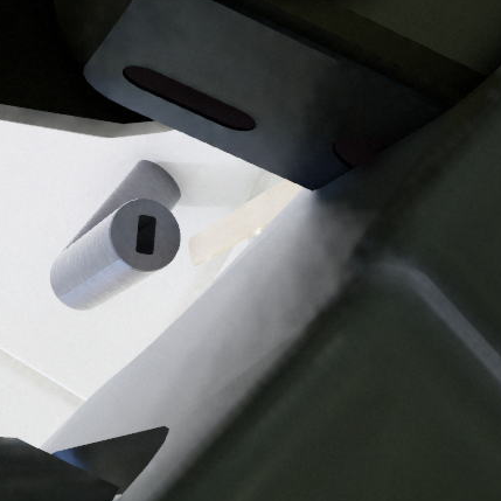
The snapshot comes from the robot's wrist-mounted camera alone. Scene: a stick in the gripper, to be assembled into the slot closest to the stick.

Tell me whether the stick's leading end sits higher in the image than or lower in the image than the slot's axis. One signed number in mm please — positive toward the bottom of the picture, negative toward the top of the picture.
2.9

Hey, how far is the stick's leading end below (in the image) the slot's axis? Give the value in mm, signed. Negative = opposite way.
2.9

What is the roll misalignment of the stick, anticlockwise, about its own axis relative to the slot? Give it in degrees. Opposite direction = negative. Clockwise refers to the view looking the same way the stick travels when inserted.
12.5

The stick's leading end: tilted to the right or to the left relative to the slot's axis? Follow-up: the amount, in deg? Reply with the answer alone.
right, 2.9 degrees

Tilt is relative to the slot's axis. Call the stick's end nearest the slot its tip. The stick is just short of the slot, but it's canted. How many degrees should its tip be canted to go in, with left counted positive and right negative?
+2.9°

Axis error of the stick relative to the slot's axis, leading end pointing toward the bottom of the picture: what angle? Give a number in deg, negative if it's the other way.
-1.8
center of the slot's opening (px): (146, 234)
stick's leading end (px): (192, 252)
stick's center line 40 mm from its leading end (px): (280, 200)
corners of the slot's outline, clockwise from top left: (138, 214), (156, 217), (153, 255), (135, 252)
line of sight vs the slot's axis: 22.8 degrees
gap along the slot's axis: 2.5 mm
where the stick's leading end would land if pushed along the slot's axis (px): (187, 255)
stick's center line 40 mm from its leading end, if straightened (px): (293, 193)
